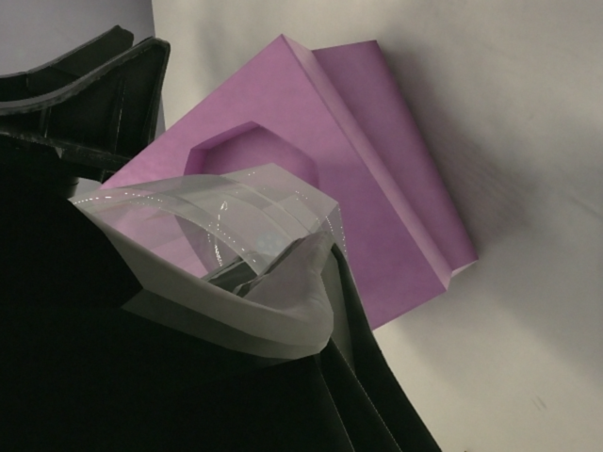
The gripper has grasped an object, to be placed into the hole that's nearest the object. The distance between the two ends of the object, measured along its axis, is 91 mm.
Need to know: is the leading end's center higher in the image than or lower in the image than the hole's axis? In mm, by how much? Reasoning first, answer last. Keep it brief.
Leading end at (271,245), hole at (246,207)
Gap along the axis ≈ 6.1 mm
Pushed straight in, it lands at (277,242)
Its miss has a component of 43.1 px down in the image
Scale that way ≈ 2.42 px/mm
Offset = 43.1 / 2.42 = 17.8 mm
Final answer: 17.8 mm lower
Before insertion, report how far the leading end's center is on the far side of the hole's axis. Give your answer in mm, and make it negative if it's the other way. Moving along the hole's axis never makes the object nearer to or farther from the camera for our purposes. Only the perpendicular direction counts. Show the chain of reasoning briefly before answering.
Leading end at (271,245), hole at (246,207)
Gap along the axis ≈ 6.1 mm
Pushed straight in, it lands at (277,242)
Its miss has a component of 18.7 px closer to the camera
Scale that way ≈ 2.2 px/mm
Offset = 18.7 / 2.2 = 8.5 mm
Final answer: -8.5
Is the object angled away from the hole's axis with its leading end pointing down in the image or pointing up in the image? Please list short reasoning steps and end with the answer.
Leading end at (271,245)
20 mm back along its center line: (253,262)
If it were straight, that would be at (250,254)
The difference has a component of 8.5 px down in the image
At about 2.75 px/mm, that's 8.5 / 2.75 = 3.1 mm
Its tail end leans asin(3.1 / 20) = 9° that way, so its leading end points up in the image
Final answer: Up
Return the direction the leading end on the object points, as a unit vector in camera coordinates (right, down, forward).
[0.28, -0.28, 0.92]
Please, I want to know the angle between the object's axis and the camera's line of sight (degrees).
27
